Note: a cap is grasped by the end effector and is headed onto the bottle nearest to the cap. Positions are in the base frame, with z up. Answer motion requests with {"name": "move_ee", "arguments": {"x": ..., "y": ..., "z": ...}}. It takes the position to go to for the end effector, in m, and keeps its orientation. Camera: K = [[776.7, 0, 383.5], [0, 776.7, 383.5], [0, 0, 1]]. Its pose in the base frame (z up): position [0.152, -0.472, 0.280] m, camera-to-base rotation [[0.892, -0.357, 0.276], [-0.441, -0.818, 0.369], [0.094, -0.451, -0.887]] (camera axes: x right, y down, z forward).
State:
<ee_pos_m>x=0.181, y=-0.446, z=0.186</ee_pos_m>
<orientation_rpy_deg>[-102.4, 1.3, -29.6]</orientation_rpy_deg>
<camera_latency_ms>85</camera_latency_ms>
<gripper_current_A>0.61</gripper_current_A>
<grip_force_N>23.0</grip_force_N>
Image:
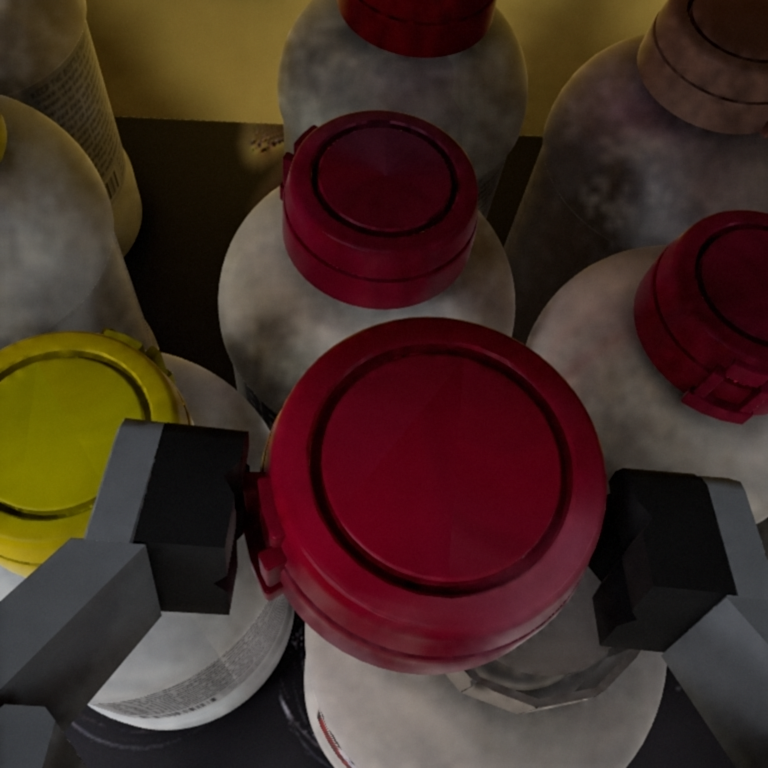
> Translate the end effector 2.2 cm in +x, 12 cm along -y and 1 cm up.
{"name": "move_ee", "arguments": {"x": 0.203, "y": -0.566, "z": 0.196}}

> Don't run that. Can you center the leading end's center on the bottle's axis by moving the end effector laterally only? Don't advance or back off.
{"name": "move_ee", "arguments": {"x": 0.202, "y": -0.460, "z": 0.186}}
